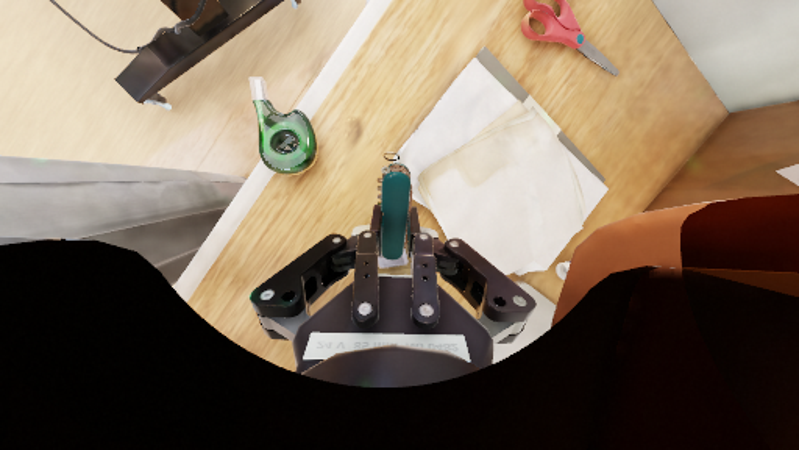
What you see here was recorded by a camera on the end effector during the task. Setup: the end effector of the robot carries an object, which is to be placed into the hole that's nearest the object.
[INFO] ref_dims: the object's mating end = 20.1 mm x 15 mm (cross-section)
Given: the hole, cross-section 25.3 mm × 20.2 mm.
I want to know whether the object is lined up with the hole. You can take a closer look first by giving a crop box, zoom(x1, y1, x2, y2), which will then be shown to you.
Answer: zoom(310, 140, 470, 300)
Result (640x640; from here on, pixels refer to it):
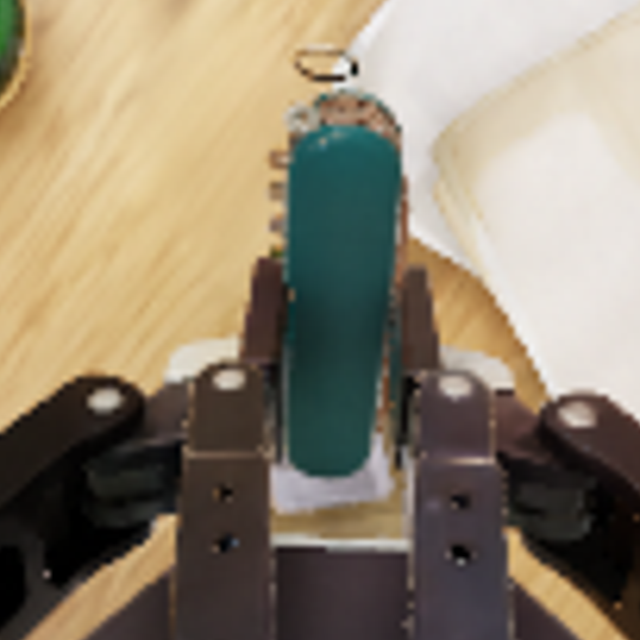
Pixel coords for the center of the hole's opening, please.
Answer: [326, 467]
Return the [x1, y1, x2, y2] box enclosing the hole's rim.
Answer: [265, 426, 390, 511]
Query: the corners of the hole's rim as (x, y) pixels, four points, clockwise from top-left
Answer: [265, 441], [371, 426], [390, 494], [277, 511]
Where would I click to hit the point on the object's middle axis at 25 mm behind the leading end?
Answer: [331, 383]
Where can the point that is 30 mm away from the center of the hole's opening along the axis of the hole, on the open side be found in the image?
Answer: [326, 376]
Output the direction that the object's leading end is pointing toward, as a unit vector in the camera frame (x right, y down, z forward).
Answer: [-0.05, 0.72, 0.70]
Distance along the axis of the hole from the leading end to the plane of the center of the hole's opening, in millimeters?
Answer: 0.7 mm
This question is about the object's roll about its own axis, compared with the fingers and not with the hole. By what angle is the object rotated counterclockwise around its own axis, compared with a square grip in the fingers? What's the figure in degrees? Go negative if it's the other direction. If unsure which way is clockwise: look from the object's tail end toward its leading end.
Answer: -1.1
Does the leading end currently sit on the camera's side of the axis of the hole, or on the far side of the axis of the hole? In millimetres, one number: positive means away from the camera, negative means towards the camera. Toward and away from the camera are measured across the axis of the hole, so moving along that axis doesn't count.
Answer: 2.0
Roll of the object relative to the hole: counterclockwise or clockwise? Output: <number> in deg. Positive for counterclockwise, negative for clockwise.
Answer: -12.3
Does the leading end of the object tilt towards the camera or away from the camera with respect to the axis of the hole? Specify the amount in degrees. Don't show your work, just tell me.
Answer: 0.0°
